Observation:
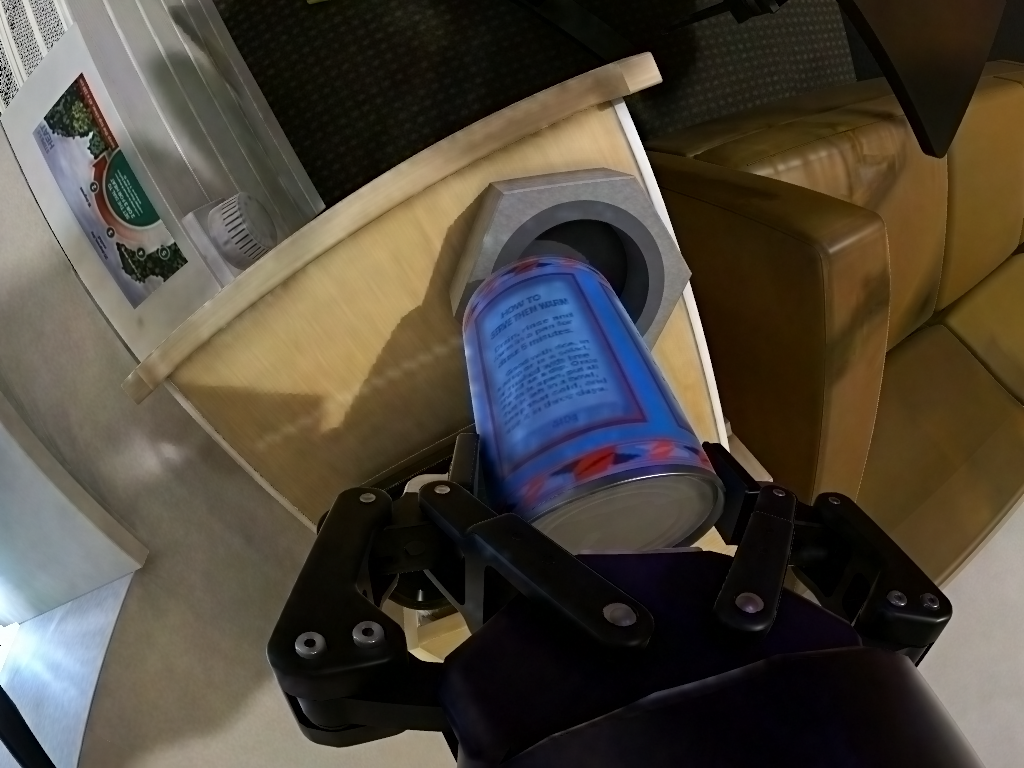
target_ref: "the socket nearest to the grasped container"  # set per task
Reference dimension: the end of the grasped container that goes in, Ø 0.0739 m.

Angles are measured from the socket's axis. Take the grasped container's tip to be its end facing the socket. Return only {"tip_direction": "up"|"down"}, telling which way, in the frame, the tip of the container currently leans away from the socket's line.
{"tip_direction": "up"}
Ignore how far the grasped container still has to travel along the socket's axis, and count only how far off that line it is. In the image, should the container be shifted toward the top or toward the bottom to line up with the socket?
Toward the top
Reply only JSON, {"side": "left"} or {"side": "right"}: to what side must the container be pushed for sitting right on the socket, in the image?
{"side": "right"}
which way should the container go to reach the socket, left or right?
right
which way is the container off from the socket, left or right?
left
